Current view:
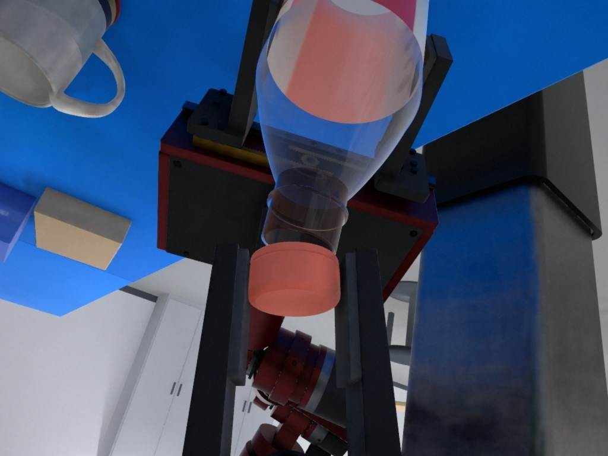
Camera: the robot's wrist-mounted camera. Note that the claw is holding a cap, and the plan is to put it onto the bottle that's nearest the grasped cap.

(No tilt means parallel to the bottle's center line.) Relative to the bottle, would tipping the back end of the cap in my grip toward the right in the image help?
No
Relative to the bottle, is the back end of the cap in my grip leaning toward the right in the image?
Yes
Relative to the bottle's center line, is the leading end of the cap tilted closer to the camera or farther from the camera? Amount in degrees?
Farther, 6 deg
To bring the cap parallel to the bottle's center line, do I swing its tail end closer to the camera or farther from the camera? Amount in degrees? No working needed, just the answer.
Farther, 6 deg
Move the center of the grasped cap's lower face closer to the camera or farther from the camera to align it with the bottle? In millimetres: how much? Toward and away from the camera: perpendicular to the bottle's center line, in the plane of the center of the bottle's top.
Closer, 4.8 mm
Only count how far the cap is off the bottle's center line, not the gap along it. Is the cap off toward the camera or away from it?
away
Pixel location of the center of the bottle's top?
(298, 245)
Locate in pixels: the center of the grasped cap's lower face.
(294, 261)
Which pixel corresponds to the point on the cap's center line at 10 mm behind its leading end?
(293, 289)
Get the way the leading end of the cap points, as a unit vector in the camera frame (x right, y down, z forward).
[0.01, -0.86, 0.51]
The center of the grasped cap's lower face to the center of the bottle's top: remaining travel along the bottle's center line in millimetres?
3.8 mm
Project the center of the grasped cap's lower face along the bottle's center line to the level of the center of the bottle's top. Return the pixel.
(297, 251)
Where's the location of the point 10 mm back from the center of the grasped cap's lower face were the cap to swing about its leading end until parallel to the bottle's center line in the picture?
(287, 289)
